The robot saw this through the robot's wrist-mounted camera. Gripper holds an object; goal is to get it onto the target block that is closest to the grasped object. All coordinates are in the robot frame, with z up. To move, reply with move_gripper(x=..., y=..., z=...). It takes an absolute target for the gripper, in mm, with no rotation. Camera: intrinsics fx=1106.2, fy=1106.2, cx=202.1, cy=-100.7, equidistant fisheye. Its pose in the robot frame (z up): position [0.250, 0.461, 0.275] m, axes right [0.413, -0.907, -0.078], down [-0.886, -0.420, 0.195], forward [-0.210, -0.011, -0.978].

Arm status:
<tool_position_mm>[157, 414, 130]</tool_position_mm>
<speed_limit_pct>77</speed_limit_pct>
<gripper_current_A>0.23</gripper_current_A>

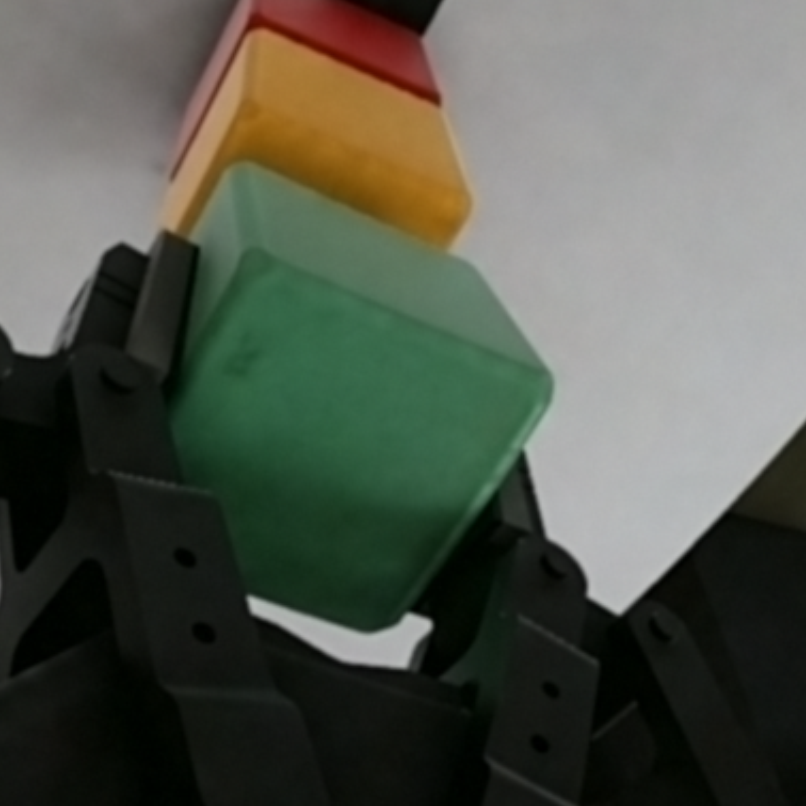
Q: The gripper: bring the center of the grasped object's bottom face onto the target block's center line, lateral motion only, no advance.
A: move_gripper(x=161, y=414, z=130)

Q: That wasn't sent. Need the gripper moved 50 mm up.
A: move_gripper(x=157, y=414, z=180)
